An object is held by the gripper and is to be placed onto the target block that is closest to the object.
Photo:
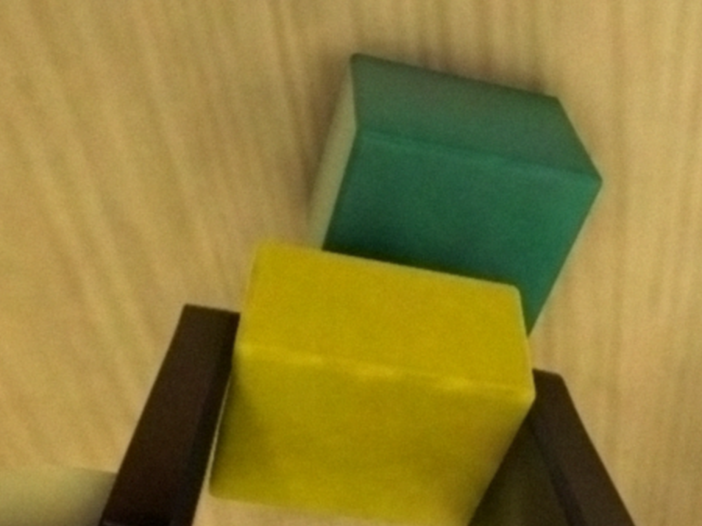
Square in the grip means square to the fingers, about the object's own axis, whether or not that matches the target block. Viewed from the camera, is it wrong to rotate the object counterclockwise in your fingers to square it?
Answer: Yes
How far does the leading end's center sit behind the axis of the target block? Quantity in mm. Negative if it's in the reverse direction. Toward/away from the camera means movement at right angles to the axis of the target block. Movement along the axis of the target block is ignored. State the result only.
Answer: 3
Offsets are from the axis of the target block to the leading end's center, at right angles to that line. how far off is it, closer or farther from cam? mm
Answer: farther, 3 mm
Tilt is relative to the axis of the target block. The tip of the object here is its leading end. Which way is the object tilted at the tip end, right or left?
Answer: Right
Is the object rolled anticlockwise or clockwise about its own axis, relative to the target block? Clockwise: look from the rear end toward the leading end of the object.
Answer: Anticlockwise
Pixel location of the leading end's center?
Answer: (367, 336)
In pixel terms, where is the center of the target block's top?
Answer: (449, 252)
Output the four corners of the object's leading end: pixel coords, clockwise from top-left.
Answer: (258, 234), (520, 282), (457, 421), (229, 385)
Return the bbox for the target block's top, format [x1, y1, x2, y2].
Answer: [301, 129, 609, 352]
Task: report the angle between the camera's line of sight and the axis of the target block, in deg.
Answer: 39.4°
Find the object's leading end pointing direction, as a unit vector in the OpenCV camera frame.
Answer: [0.01, -0.57, 0.82]
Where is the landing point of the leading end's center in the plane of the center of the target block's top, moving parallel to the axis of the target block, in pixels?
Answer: (363, 284)
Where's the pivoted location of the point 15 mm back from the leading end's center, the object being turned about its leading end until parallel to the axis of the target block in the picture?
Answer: (374, 431)
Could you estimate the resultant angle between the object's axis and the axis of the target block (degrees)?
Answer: 6.6°
